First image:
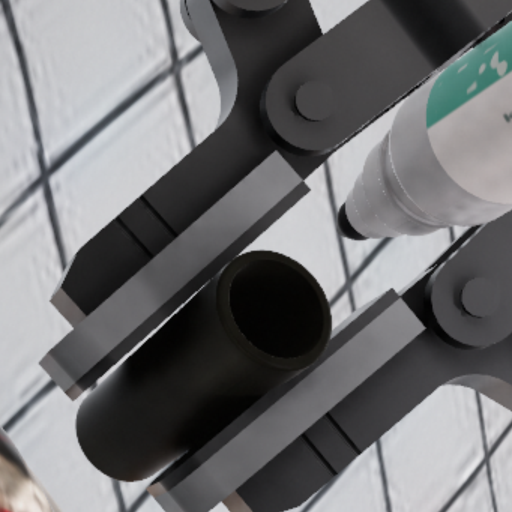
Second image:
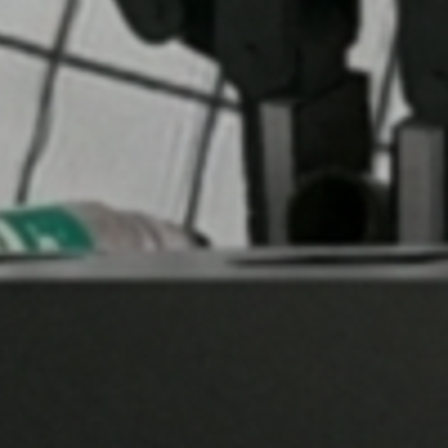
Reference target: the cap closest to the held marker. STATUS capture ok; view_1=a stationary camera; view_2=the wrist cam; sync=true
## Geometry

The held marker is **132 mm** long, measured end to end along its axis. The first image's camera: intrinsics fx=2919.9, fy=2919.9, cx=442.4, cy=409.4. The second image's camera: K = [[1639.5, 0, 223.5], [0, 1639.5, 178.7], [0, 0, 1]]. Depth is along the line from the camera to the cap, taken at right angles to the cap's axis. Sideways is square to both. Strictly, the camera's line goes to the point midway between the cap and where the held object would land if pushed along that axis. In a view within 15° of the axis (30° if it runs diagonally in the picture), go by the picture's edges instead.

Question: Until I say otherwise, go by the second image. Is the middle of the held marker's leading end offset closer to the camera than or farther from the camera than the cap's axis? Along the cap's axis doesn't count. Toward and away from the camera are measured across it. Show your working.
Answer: The second image: leading end at [208, 244], cap at [329, 218]
The first image: leading end at [341, 230], cap at [277, 308]
Let g be the gap along the axis, d the offset away from the second image's camera, and s the offset downward in the second image
s ≈ 6.9 mm
In the second image it looks 15.1 mm out along the axis: 0.48 g + 0.88 d - 0.03 s = 15.1
In the first image it looks 11.2 mm out along the axis: 0.62 g - 0.04 d - 0.79 s = 11.2
Solving: g = 27.0 mm, d = 2.7 mm
So: farther

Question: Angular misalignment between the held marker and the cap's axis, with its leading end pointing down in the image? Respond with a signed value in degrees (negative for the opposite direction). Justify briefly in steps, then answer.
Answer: Leading end at [208, 244]
10 mm back along its center line: [169, 251]
If it were straight, that would be at [167, 237]
The difference has a component of 13.0 px down in the image
At about 7.69 px/mm, that's 13.0 / 7.69 = 1.7 mm
Its back end leans asin(1.7 / 10) = 10° that way, so its leading end points up in the image
So: -10

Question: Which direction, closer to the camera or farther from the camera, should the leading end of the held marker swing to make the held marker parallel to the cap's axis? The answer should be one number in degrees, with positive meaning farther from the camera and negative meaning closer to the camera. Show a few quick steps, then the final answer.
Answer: Leading end at [208, 244]
10 mm back along its center line: [169, 251]
If it were straight, that would be at [167, 237]
The difference has a component of 3.1 px closer to the camera
At about 6.37 px/mm, that's 3.1 / 6.37 = 0.5 mm
Its back end leans asin(0.5 / 10) = 3° that way, so its leading end points farther from the camera
So: -3
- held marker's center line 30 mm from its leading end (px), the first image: [463, 149]
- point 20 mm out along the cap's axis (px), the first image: [359, 241]
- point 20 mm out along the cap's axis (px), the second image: [260, 203]
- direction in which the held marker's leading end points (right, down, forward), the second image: [0.51, -0.05, 0.86]
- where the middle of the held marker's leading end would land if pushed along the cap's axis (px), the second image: [305, 261]
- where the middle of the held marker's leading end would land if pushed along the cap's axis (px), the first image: [229, 322]

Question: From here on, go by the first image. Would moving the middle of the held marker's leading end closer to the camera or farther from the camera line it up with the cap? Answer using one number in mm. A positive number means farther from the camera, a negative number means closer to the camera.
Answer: 7.0

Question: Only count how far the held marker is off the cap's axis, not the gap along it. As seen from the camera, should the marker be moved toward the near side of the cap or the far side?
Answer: far
